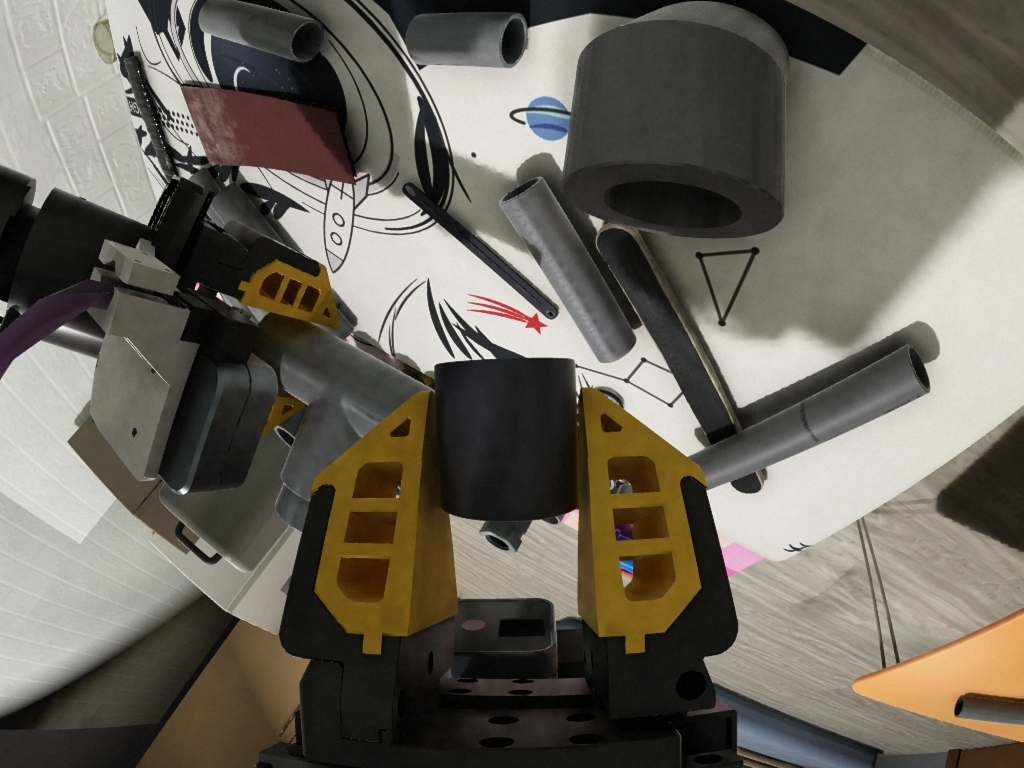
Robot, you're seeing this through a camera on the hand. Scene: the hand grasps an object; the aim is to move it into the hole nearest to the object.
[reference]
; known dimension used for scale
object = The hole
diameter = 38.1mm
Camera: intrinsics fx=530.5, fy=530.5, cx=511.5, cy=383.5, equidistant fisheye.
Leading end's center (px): (504, 362)
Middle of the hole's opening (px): (671, 207)
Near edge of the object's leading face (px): (492, 358)
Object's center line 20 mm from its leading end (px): (507, 444)
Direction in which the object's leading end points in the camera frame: [-0.04, -1.00, 0.01]
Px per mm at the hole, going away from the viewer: 1.2
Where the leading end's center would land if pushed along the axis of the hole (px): (532, 174)
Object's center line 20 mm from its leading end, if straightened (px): (492, 442)
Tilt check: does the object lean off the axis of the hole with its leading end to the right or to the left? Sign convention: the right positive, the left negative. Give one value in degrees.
-11
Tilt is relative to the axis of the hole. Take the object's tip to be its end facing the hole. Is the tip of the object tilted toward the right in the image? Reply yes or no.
no
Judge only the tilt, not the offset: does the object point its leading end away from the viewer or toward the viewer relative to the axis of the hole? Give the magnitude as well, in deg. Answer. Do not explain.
3 deg away
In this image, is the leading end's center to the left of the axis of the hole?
Yes
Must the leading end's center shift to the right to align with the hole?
Yes
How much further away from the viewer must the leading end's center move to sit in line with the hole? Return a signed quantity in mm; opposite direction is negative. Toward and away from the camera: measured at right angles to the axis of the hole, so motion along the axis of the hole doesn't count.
+10.9
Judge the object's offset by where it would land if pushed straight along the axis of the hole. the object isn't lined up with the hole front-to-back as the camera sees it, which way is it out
forward, toward the camera
